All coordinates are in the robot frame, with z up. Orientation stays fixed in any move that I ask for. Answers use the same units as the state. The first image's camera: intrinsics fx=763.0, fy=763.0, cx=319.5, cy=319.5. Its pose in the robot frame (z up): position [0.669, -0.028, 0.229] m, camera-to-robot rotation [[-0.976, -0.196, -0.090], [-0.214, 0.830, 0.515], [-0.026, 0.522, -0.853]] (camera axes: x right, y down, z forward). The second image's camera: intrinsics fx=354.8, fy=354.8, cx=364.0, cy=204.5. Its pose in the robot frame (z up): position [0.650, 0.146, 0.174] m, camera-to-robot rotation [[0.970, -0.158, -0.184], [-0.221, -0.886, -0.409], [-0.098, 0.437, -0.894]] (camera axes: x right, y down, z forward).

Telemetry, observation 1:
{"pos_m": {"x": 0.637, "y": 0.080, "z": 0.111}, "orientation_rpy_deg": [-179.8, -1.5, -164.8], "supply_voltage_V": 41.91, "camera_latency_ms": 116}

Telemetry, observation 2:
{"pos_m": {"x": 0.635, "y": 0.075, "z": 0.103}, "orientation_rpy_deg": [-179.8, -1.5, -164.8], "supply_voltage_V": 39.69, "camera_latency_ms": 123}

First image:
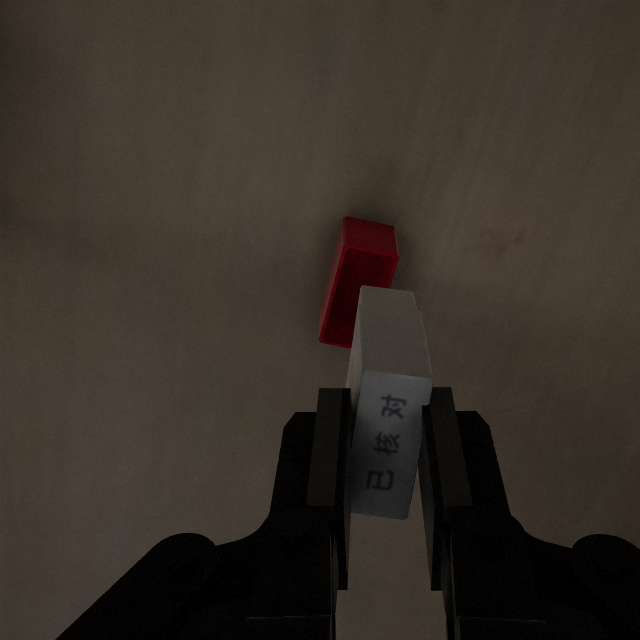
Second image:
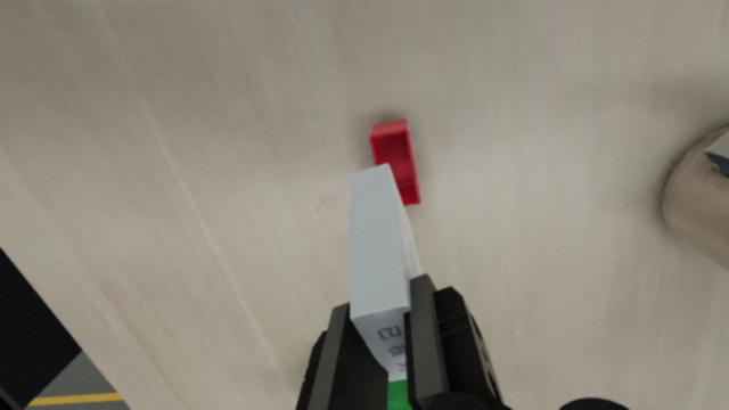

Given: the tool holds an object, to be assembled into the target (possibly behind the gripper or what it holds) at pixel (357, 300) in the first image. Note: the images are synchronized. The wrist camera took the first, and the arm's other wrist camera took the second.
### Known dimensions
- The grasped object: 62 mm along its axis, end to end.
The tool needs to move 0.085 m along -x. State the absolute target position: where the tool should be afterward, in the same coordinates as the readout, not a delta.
{"x": 0.550, "y": 0.075, "z": 0.103}
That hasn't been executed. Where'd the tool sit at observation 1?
{"x": 0.637, "y": 0.080, "z": 0.111}
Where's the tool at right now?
{"x": 0.635, "y": 0.075, "z": 0.103}
